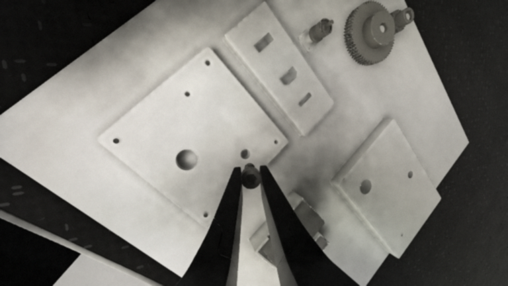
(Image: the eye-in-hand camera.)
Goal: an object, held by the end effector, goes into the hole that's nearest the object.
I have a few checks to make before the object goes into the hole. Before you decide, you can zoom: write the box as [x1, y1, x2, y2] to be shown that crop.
[190, 130, 290, 230]
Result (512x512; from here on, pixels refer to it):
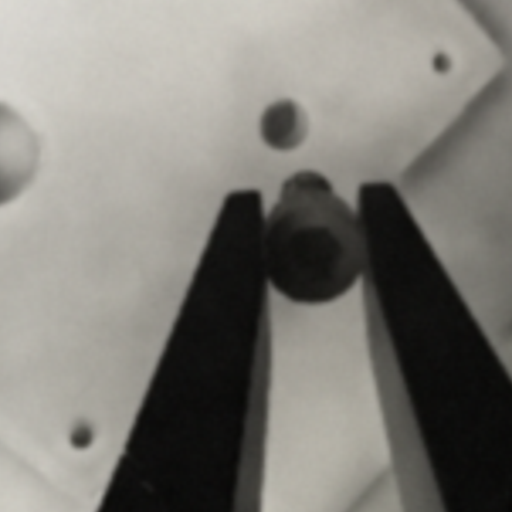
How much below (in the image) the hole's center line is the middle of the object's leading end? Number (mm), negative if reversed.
7.4
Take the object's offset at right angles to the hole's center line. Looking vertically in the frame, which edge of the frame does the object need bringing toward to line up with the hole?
The top edge
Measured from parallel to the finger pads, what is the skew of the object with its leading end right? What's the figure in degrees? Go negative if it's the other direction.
0
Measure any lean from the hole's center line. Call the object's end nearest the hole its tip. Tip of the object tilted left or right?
Right
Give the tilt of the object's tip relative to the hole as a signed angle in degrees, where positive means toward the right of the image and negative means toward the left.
+15°
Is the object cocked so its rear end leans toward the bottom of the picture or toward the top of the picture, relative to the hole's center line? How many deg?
down, 2°
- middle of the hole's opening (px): (285, 125)
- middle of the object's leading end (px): (306, 196)
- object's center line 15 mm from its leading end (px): (309, 224)
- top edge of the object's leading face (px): (306, 169)
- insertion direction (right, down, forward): [-0.31, -0.09, 0.95]
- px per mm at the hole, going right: 5.5
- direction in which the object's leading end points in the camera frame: [-0.06, -0.12, 0.99]
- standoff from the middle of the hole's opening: 23.3 mm
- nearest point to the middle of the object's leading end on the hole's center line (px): (326, 147)
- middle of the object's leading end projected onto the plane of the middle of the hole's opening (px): (268, 167)
